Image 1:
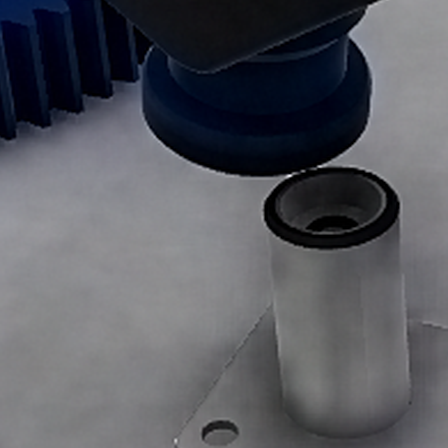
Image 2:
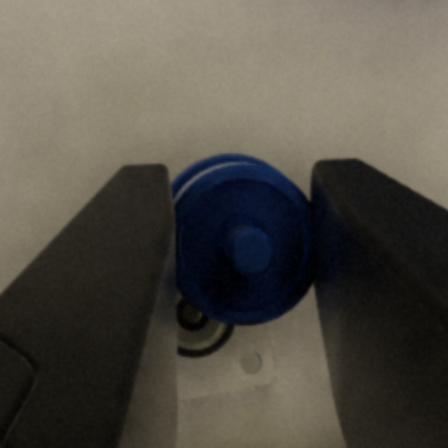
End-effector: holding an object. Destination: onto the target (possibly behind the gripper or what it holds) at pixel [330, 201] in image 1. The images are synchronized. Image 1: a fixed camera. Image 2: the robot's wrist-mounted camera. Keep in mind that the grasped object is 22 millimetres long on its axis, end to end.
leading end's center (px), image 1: (255, 108)
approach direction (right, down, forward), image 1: [0.11, 0.90, 0.43]
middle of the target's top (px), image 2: (194, 312)
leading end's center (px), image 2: (229, 229)
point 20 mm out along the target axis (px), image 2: (211, 310)
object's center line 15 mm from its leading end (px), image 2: (244, 244)
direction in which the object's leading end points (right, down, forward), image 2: [-0.04, 0.14, 0.99]
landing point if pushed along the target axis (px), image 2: (227, 231)
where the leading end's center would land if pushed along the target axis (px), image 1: (258, 143)
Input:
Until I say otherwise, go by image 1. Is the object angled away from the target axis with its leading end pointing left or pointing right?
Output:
left
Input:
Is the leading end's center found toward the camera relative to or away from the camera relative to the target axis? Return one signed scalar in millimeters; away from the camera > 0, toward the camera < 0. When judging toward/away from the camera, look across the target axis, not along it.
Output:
7.3
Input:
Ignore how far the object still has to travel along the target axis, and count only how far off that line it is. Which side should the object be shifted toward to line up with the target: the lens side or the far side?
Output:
the lens side
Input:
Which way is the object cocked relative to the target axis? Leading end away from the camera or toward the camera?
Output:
away
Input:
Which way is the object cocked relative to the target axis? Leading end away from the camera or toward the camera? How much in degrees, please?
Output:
6.0° away
